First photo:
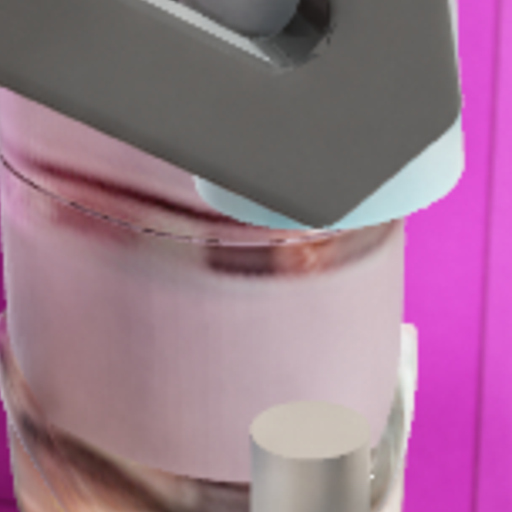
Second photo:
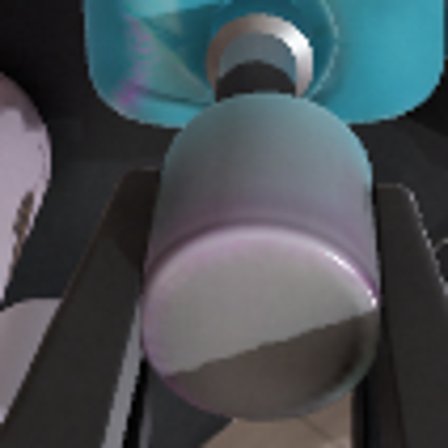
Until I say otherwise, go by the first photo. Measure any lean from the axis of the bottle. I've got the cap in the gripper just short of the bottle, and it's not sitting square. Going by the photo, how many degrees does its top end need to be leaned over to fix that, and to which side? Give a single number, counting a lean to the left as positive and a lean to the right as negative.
-4°
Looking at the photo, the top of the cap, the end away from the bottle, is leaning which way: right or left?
left
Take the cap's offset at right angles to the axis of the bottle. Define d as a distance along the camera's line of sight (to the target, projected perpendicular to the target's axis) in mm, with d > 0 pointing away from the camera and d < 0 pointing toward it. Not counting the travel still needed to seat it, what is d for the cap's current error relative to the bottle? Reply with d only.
-1.2
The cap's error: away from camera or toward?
Toward the camera.
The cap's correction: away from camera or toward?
Away from the camera.
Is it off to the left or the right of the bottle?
right
